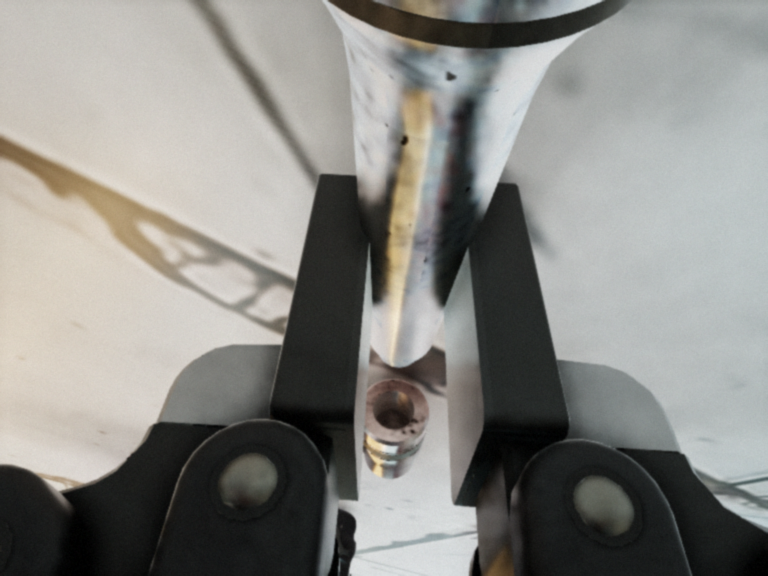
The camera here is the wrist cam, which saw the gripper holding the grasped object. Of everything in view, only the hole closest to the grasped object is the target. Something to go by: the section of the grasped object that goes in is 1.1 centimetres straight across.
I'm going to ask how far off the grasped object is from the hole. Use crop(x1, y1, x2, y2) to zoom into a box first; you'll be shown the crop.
crop(270, 200, 550, 480)
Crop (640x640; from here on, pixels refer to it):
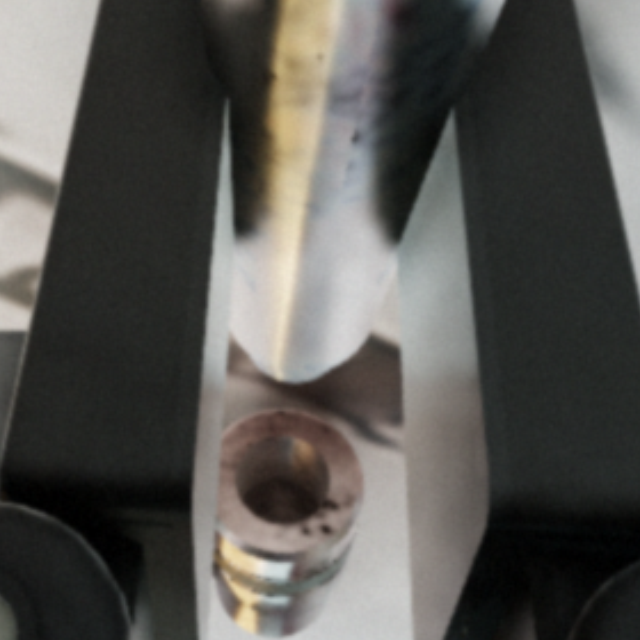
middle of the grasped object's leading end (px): (294, 333)
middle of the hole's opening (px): (282, 479)
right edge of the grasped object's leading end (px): (344, 338)
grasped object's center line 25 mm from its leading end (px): (305, 262)
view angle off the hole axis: 24°
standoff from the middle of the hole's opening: 34.5 mm
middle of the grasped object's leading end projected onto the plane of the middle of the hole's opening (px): (282, 468)

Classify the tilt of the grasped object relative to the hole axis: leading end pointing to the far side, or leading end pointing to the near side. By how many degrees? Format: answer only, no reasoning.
17° to the far side

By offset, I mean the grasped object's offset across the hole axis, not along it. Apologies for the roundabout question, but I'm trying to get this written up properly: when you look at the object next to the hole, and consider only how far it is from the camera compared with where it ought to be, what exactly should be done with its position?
Move it closer to the camera

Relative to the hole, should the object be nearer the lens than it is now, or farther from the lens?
Nearer
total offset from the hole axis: 1.5 mm
